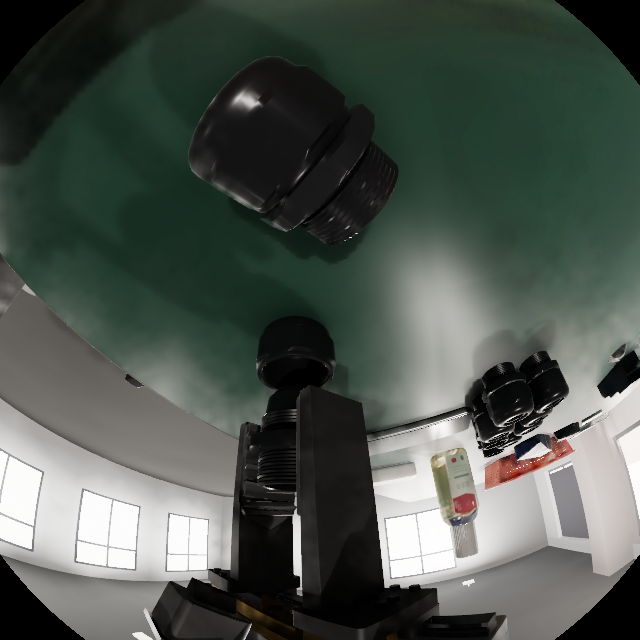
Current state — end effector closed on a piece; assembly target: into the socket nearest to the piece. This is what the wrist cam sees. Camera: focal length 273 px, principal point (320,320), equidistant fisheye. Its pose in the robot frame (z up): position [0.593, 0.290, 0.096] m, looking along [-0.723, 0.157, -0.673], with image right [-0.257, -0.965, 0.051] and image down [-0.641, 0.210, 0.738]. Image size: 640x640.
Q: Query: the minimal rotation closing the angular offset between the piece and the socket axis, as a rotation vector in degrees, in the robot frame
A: [1, 0, 0]
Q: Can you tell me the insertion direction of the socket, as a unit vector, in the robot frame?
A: [0.00, 0.00, -1.00]
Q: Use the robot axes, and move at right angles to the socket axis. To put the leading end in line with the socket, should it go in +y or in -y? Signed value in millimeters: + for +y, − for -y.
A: -0.3
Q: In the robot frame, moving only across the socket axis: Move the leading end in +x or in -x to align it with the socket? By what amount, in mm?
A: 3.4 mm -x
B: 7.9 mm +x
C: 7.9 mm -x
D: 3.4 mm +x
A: D
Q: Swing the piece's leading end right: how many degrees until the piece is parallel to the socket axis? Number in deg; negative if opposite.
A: -1
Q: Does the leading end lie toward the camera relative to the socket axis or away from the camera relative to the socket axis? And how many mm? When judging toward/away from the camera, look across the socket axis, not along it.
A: Away, 3.3 mm
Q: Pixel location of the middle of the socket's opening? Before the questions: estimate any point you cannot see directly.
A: (295,376)
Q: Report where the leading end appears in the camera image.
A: (297,394)
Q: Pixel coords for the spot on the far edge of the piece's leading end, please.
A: (297,403)
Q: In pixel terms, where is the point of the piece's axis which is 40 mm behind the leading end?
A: (296,475)
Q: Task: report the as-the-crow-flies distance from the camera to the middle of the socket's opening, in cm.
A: 13.6 cm
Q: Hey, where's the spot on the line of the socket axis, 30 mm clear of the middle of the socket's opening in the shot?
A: (295,434)
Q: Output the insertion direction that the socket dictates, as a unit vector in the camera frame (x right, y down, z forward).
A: [-0.05, -0.74, 0.67]
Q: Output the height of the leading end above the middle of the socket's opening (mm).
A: 8.3 mm
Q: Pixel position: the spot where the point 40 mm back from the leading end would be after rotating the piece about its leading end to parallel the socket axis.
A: (298,475)
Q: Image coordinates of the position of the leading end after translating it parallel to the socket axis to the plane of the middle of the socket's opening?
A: (297,379)
